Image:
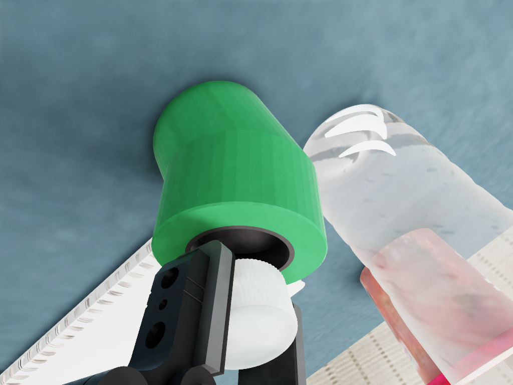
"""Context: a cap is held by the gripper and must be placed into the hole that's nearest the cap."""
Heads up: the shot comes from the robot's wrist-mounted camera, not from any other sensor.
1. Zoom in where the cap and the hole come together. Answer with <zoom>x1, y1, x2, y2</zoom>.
<zoom>110, 155, 340, 385</zoom>
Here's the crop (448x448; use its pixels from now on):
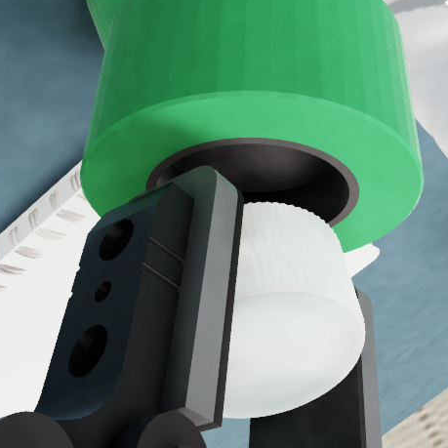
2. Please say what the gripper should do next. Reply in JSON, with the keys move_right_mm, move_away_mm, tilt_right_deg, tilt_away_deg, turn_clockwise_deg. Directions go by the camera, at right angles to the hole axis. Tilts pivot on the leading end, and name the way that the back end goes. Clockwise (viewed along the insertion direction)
{"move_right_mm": 0.4, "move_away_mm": -3.5, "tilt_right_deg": -10, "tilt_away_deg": 17, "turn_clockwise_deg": 0}
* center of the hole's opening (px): (253, 196)
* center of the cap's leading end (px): (249, 270)
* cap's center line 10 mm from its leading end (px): (258, 318)
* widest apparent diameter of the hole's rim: 194 px
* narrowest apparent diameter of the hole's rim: 96 px
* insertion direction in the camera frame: [-0.01, -0.78, 0.63]
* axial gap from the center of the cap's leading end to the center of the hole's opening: 12 mm
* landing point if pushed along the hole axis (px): (250, 206)
